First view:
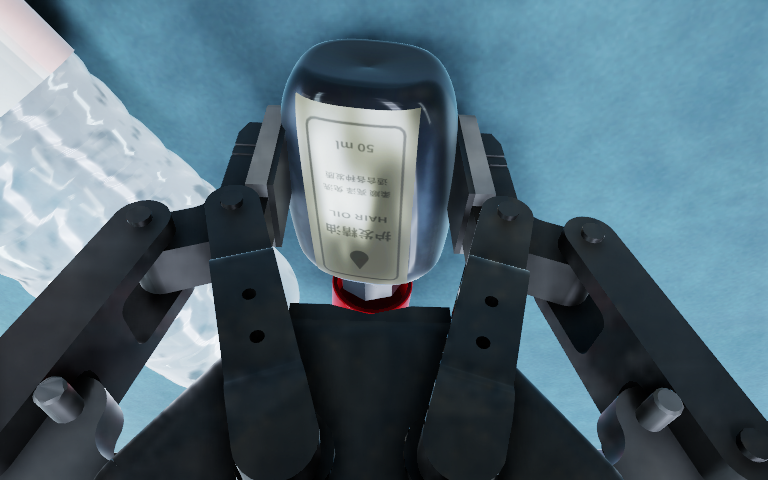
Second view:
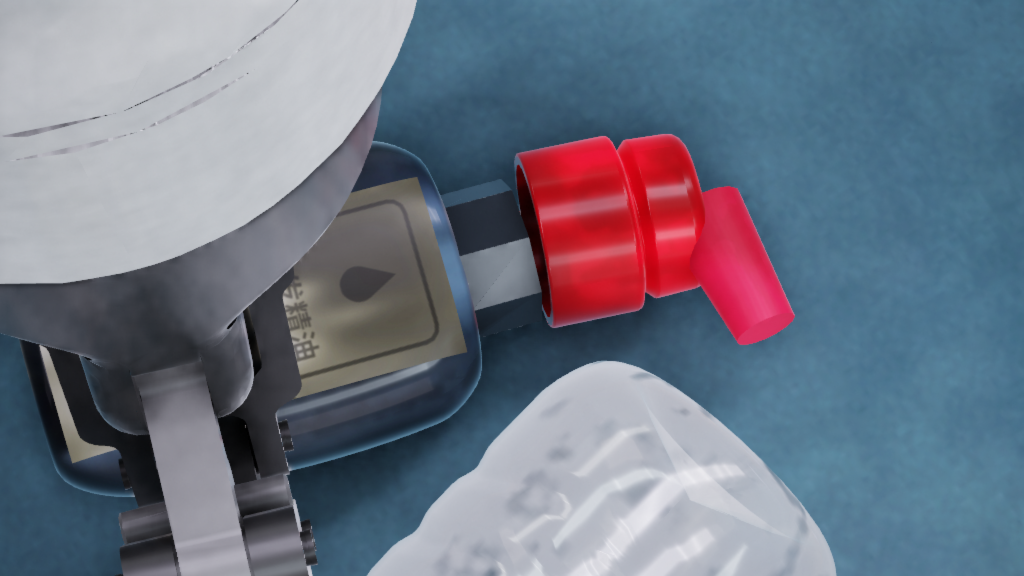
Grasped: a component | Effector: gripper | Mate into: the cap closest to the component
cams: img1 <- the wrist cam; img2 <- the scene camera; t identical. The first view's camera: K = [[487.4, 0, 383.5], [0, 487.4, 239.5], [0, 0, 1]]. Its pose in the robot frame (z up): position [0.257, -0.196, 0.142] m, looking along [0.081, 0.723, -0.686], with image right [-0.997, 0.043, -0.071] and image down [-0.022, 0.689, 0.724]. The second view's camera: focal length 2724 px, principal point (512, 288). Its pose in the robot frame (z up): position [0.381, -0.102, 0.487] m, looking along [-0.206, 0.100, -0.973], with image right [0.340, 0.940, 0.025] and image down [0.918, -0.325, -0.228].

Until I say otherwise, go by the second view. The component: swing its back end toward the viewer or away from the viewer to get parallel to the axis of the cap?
Away
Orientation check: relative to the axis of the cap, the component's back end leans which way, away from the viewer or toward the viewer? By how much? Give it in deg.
Toward, 3 degrees
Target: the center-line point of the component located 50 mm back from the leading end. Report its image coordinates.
(247, 324)
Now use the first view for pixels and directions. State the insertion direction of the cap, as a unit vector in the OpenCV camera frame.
[-0.09, 0.67, 0.74]
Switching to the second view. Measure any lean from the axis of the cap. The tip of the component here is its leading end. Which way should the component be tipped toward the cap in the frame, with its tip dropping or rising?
dropping
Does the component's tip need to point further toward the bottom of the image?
Yes
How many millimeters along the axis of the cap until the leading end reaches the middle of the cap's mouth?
2.2 mm
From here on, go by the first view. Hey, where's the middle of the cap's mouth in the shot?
(372, 280)
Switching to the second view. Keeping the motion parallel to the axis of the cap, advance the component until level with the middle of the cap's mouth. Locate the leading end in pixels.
(533, 246)
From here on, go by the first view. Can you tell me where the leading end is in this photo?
(371, 273)
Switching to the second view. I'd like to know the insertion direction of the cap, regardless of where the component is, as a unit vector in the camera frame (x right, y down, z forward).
[0.98, -0.20, 0.09]
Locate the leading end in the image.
(521, 249)
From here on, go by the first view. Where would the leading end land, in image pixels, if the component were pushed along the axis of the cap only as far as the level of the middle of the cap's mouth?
(371, 276)
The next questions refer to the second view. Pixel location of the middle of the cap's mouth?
(533, 241)
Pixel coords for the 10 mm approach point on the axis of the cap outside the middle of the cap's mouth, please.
(478, 252)
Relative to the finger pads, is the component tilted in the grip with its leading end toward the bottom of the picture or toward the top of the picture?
Up
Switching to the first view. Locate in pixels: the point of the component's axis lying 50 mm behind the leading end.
(370, 176)
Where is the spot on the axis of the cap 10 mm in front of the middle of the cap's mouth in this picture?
(374, 264)
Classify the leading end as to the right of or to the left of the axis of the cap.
Left
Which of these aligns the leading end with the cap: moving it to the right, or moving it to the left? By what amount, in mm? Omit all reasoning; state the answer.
Right, 0.6 mm
